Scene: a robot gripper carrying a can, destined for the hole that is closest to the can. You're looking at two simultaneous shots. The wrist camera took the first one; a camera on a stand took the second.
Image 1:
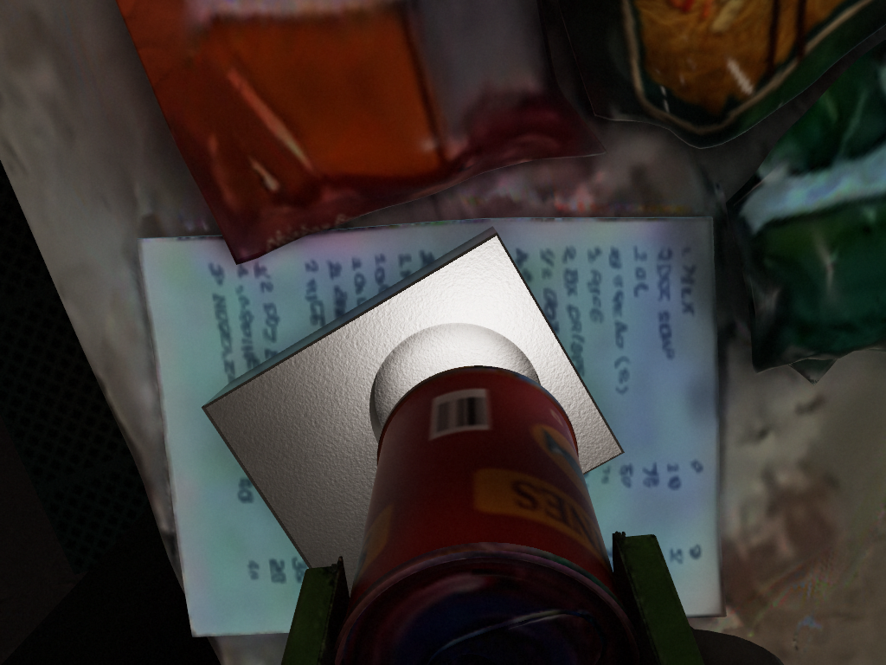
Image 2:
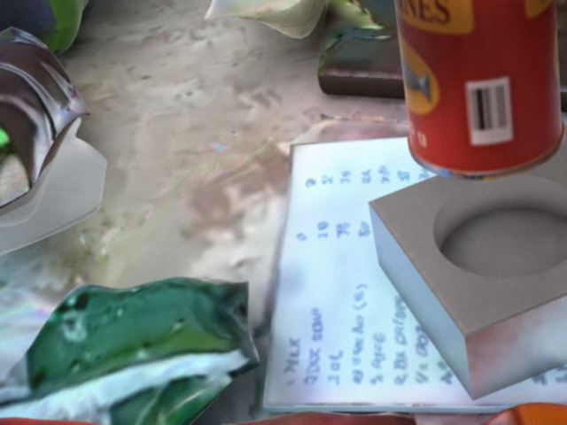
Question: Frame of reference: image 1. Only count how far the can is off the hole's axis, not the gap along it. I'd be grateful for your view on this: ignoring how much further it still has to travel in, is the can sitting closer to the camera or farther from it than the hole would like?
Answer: farther

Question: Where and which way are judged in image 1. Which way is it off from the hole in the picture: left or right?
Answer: Right

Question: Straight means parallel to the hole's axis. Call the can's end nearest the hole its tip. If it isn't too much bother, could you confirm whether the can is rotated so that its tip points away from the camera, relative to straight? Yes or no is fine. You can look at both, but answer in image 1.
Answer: No
